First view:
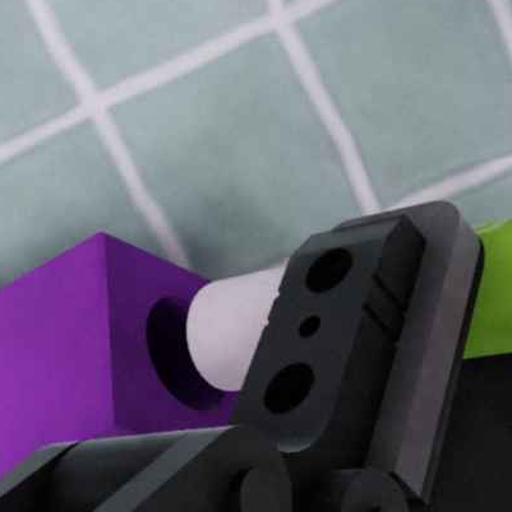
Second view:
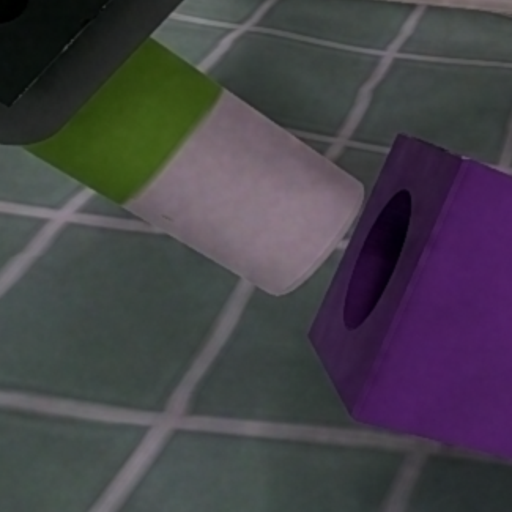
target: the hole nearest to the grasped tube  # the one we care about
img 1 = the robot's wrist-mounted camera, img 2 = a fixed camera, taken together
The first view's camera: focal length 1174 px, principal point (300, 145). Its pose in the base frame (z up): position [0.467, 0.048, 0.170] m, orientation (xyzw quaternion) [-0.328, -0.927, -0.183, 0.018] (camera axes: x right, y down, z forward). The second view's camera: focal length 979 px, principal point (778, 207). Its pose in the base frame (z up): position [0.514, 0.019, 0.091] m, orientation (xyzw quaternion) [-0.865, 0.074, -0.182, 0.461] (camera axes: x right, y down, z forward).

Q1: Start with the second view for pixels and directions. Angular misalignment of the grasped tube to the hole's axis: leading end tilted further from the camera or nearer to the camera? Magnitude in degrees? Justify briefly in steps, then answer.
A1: If it were straight, the grasped tube would be seen about 79° from end-on
It's seen about 77° from end-on
Its back end leans 79 - 77 = 2° nearer to the camera, so its leading end points further from the camera
Answer: 2° further
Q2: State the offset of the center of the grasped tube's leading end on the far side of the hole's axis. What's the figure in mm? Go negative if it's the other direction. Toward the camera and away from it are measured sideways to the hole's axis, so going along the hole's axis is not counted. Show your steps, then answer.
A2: The second view: leading end at (321, 240), hole at (376, 258)
The first view: leading end at (221, 336), hole at (188, 352)
Let g be the gap along the axis, d the offset away from the second view's camera, and s the offset downward in the second view
s ≈ 0.0 mm
In the second view it looks 6.5 mm out along the axis: 0.97 g + 0.24 d = 6.5
In the first view it looks 0.0 mm across the axis (down is positive): 0.42 d - 0.91 s = 0.0
Solving: g = 6.7 mm, d = 0.0 mm
Answer: 0.0
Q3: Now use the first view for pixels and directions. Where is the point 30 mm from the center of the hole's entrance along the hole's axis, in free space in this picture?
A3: (346, 275)
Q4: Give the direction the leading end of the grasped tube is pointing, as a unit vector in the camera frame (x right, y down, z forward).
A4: [-0.78, 0.23, 0.58]
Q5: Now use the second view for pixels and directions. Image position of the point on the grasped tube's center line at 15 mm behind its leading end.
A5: (204, 165)
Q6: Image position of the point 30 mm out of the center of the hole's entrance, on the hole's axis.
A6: (100, 165)
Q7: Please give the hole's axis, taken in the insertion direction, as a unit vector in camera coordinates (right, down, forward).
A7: [0.75, 0.36, 0.55]
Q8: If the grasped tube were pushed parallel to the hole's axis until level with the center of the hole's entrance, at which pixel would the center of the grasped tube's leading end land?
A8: (376, 258)
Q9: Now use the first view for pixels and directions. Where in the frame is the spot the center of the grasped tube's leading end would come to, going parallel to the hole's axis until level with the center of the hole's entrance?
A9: (188, 352)
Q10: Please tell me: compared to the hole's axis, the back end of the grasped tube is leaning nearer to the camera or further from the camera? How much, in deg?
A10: 8° nearer
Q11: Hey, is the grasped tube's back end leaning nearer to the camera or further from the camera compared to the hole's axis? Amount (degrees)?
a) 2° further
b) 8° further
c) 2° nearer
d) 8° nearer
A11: d
